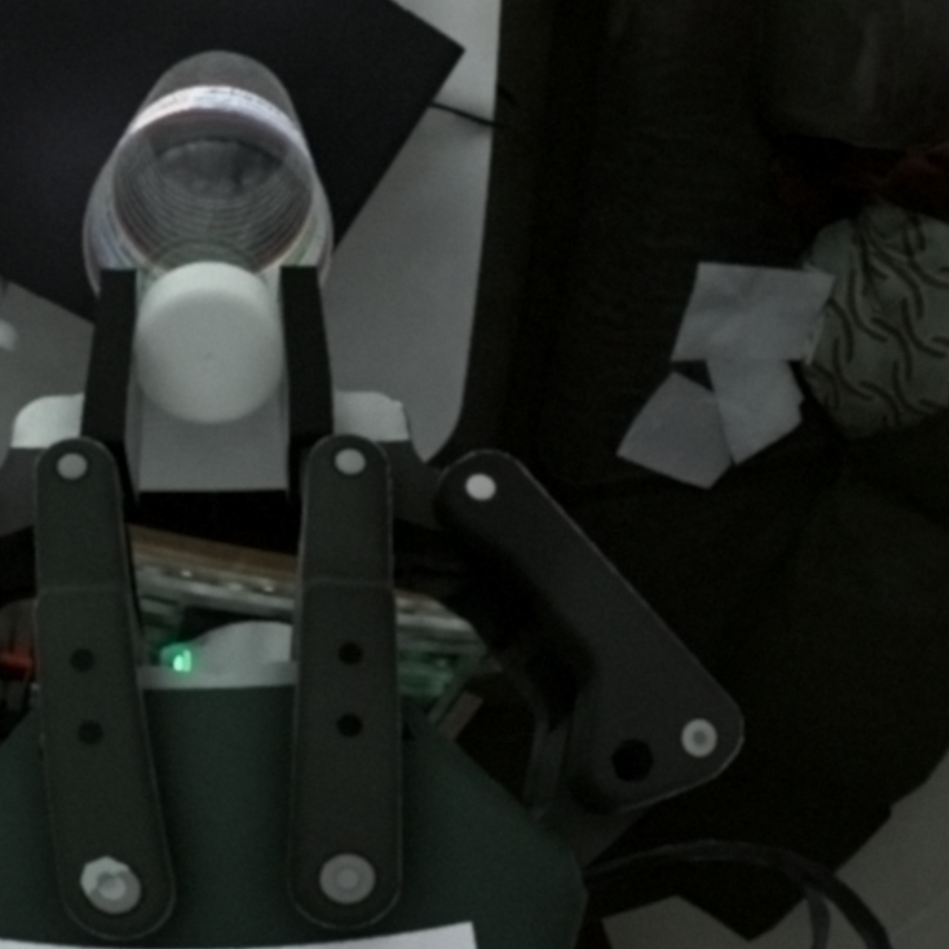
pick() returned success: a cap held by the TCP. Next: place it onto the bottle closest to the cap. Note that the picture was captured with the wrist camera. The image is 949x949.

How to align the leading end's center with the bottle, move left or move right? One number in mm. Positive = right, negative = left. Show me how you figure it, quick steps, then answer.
Leading end at (209, 332), bottle at (201, 301)
Gap along the axis ≈ 17.4 mm
Pushed straight on, it lands at (211, 294)
Its miss has a component of 10.1 px right
Scale that way ≈ 4.86 px/mm
Offset = 10.1 / 4.86 = 2.1 mm
Final answer: -2.1

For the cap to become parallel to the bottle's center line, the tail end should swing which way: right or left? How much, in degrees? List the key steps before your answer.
Leading end at (209, 332)
10 mm back along its center line: (209, 357)
If it were straight, that would be at (208, 359)
The difference has a component of 0.5 px right
At about 5.79 px/mm, that's 0.5 / 5.79 = 0.1 mm
Its tail end leans asin(0.1 / 10) = 1° that way, so its leading end points left
Final answer: left, 1 degree

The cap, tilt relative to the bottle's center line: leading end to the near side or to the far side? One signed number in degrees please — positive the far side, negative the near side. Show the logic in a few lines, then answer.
Leading end at (209, 332)
10 mm back along its center line: (209, 357)
If it were straight, that would be at (208, 359)
The difference has a component of 1.8 px to the near side
At about 5.06 px/mm, that's 1.8 / 5.06 = 0.4 mm
Its tail end leans asin(0.4 / 10) = 2° that way, so its leading end points to the far side
Final answer: 2

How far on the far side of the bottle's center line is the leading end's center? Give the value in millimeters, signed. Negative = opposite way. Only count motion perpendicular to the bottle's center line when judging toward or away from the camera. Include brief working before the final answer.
Leading end at (209, 332), bottle at (201, 301)
Gap along the axis ≈ 17.4 mm
Pushed straight on, it lands at (211, 294)
Its miss has a component of 7.6 px to the near side
Scale that way ≈ 4.43 px/mm
Offset = 7.6 / 4.43 = 1.7 mm
Final answer: -1.7
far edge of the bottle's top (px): (197, 361)
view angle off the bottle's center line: 25 degrees
